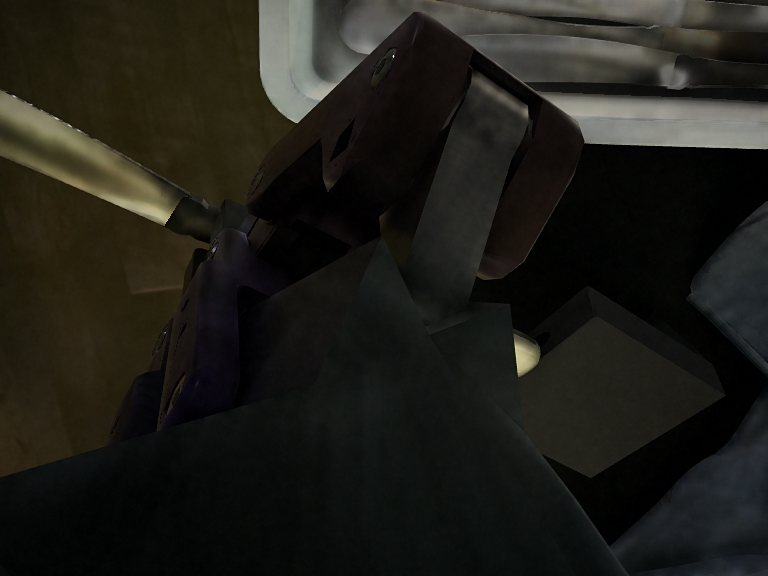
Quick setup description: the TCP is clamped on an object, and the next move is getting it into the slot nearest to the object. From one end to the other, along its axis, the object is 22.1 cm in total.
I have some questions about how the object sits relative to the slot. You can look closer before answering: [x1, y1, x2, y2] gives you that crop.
[440, 290, 580, 430]
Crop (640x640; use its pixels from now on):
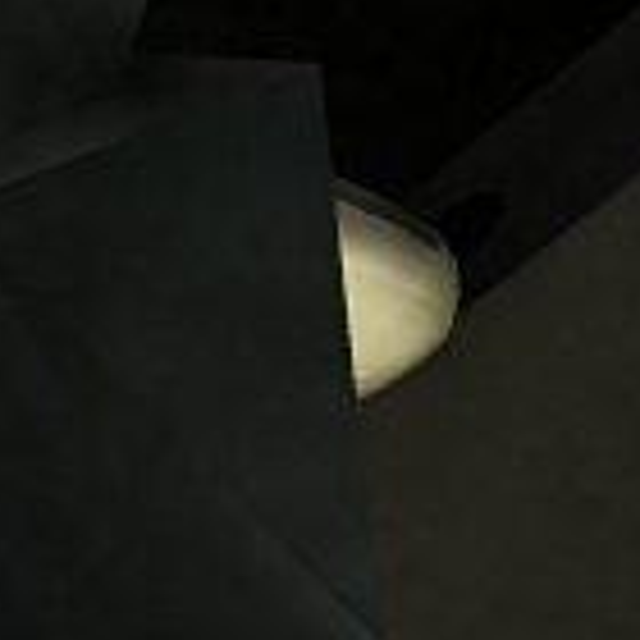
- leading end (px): (415, 355)
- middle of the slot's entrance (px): (394, 284)
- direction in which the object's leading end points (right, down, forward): [0.81, 0.37, 0.46]
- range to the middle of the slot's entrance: 24.0 cm
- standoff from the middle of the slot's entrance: 2.8 mm
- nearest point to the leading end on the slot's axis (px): (366, 268)
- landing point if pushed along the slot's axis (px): (445, 371)

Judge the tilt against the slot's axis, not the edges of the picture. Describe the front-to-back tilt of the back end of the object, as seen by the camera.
Leaning toward the camera

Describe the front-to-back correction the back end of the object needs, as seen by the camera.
Leaning away from the camera

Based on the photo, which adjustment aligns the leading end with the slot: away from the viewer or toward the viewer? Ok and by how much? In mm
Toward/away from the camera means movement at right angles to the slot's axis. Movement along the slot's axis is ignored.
away, 10.4 mm

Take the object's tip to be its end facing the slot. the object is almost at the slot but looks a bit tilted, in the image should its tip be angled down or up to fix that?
its tip should be angled down.
